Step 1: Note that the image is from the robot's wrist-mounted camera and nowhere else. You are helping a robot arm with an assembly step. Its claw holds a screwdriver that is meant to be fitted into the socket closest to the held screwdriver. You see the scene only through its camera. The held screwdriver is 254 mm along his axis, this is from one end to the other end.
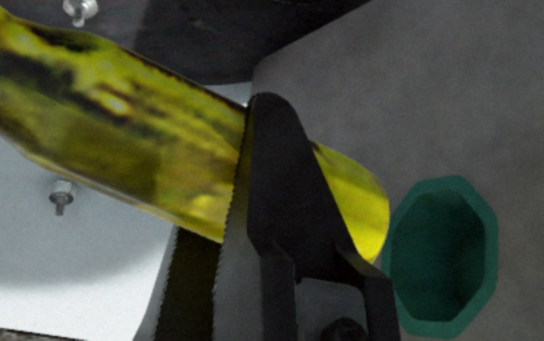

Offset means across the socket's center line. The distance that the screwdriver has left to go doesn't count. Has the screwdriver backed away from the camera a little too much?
No
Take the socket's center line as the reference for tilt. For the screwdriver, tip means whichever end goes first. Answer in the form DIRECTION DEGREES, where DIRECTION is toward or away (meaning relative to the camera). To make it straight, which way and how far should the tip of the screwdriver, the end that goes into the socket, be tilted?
away 7
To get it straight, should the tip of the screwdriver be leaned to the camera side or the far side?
Lean it 7° to the far side.
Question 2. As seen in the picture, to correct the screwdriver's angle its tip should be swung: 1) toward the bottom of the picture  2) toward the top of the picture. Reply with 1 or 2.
2
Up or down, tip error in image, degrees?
Down 9°
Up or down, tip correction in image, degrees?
Up 9°
